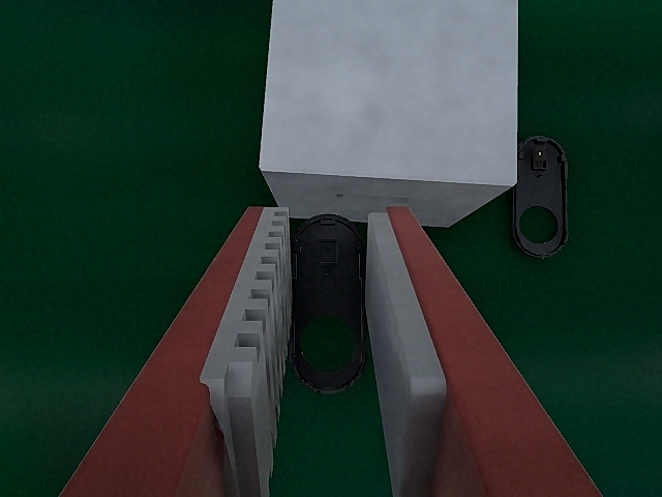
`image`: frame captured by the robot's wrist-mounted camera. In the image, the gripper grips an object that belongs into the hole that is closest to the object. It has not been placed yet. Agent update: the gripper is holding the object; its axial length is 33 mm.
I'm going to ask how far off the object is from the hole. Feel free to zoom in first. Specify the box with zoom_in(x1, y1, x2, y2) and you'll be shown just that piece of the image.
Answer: zoom_in(150, 157, 490, 497)
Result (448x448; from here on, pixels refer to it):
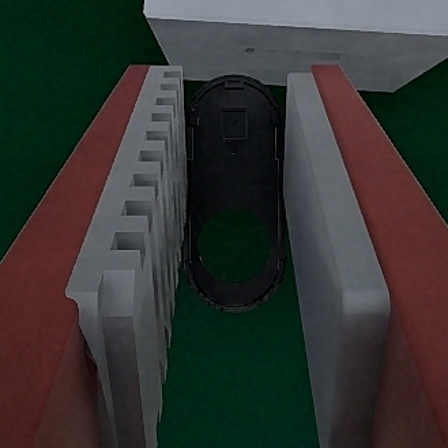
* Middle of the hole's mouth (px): x=292, y=55
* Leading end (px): x=234, y=74
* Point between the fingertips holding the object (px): x=234, y=134
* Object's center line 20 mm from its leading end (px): x=234, y=217
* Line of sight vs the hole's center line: 76°
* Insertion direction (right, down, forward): [0.06, -0.99, 0.13]
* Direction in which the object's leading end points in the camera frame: [0.00, -0.99, 0.10]
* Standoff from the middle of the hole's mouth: 0.5 cm
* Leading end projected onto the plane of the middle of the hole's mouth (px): x=236, y=38

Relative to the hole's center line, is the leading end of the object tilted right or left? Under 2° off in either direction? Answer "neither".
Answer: Left

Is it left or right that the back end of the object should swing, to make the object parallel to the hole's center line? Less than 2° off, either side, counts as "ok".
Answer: Left

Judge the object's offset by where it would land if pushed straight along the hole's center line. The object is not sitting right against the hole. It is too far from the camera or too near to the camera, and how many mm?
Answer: Too near to the camera, by 8 mm.
